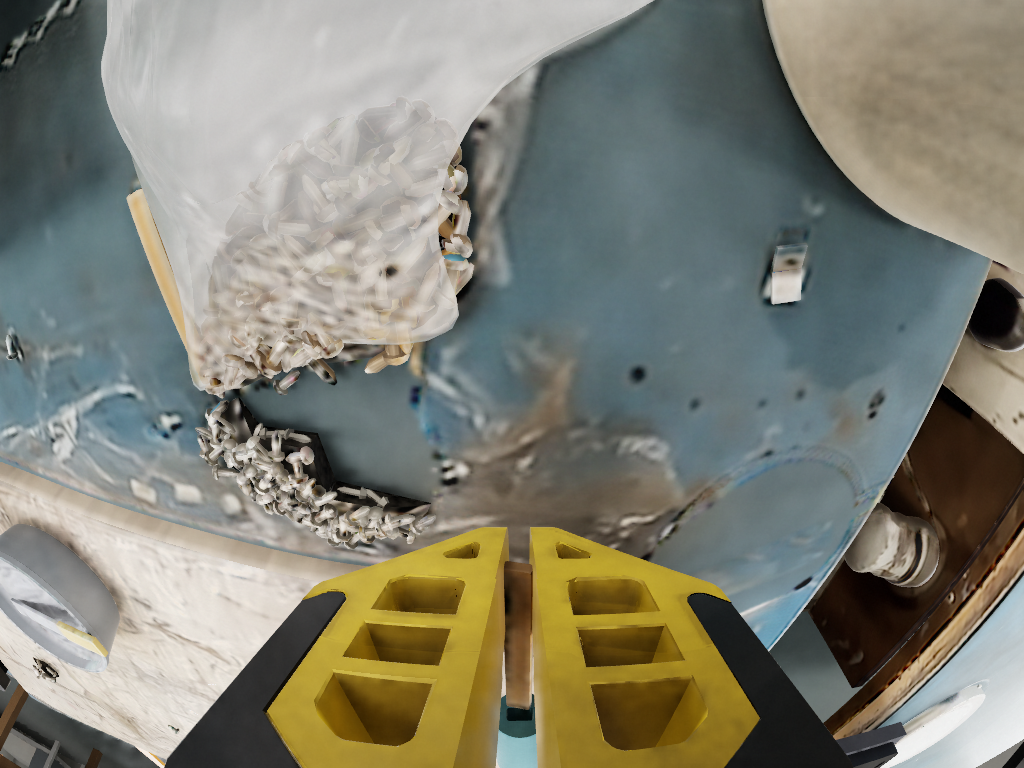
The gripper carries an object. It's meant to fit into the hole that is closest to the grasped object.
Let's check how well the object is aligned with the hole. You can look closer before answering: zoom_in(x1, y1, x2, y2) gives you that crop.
zoom_in(430, 600, 590, 760)
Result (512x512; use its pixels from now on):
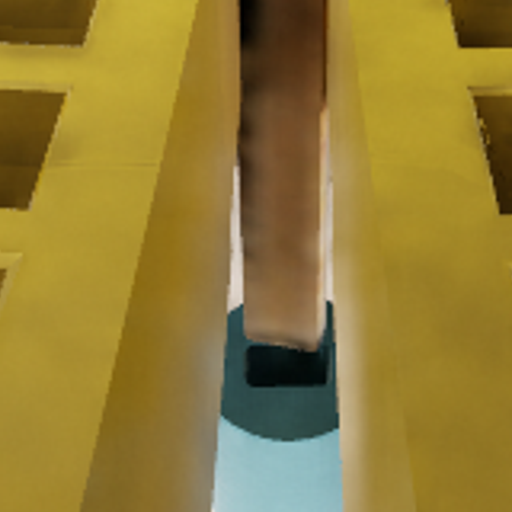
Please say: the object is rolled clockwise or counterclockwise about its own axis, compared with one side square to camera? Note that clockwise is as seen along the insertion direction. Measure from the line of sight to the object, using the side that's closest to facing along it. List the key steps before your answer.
Across its leading end, its midline runs from (246, 328) to (322, 341)
Square to the camera, that would run from (245, 335) to (323, 334)
So it's rolled about 13° clockwise
So: Clockwise
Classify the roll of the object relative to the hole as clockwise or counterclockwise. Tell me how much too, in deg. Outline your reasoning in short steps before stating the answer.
Across its leading end, its midline runs from (246, 328) to (322, 341)
Matched to the hole, that would run from (245, 335) to (323, 333)
So it's rolled about 13° clockwise
So: 13° clockwise
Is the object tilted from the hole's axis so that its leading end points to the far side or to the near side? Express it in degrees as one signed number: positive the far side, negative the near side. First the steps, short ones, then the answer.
If it were straight, the object would be seen about 27° from end-on
It's seen about 32° from end-on
Its back end leans 32 - 27 = 5° to the far side, so its leading end points to the near side
So: -5
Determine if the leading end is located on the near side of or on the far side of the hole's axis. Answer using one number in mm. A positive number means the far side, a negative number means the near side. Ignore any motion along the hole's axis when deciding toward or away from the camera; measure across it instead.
-2.1
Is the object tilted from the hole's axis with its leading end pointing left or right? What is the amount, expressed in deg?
0°
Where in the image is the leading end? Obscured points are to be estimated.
(284, 334)
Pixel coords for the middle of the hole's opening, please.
(288, 365)
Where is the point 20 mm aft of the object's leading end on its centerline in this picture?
(283, 174)
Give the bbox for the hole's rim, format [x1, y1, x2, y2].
[244, 343, 333, 387]
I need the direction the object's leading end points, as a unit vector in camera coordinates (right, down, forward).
[0.01, 0.92, 0.39]
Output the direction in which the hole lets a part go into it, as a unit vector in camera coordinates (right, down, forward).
[0.01, 0.88, 0.47]
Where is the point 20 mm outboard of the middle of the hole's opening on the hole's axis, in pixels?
(288, 241)
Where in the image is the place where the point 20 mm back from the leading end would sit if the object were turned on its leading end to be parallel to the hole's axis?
(283, 195)
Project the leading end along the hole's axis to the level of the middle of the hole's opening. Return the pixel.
(285, 388)
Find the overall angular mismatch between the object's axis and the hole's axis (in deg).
5
